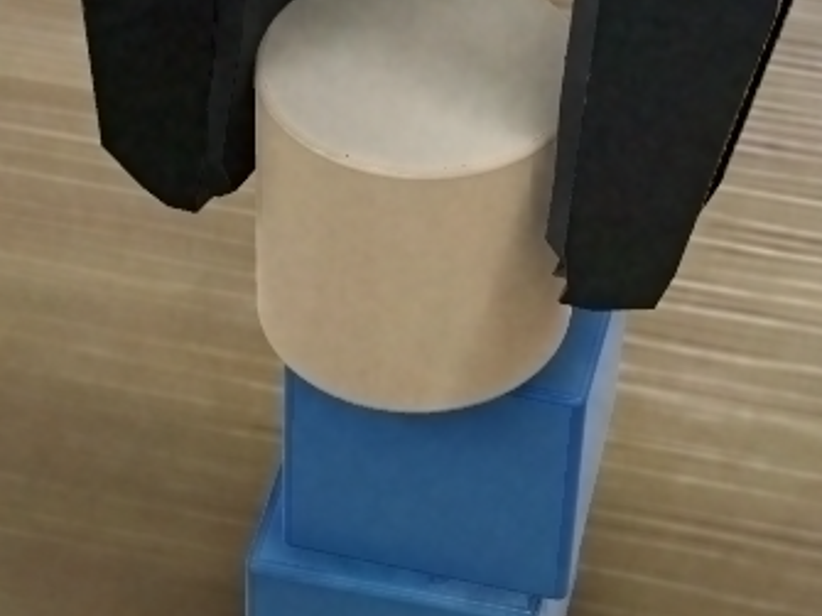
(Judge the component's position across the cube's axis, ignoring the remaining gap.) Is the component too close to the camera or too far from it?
Too close

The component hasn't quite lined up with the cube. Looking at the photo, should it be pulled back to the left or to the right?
It should be pulled back to the right.

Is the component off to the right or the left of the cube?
It's off to the left.
